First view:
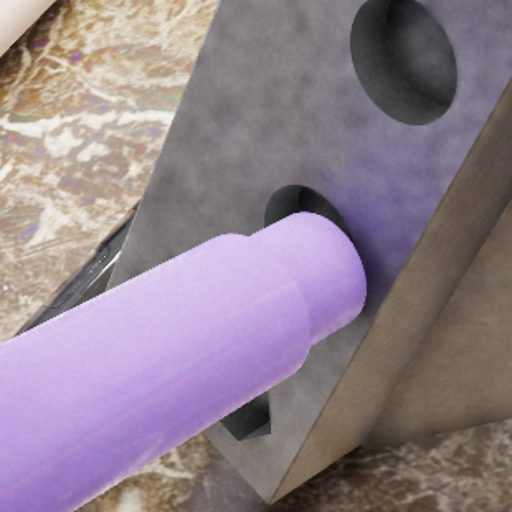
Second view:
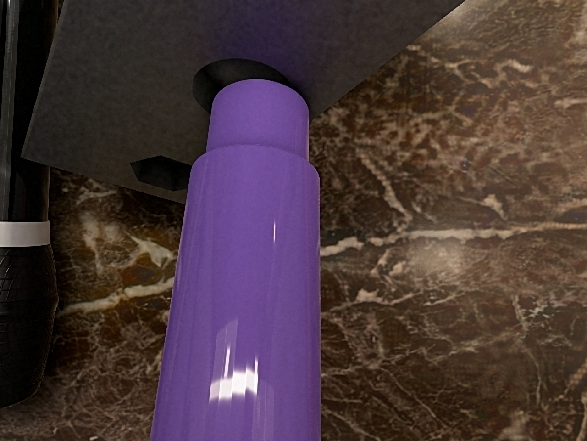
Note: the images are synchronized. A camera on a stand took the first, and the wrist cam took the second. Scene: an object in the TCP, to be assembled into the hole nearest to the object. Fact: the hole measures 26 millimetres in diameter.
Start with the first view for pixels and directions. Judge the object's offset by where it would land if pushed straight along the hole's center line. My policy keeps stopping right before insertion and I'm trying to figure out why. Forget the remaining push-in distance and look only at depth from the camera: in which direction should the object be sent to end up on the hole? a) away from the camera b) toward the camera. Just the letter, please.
a
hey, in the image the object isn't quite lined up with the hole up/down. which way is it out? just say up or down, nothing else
down
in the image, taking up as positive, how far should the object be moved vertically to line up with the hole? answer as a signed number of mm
+6 mm
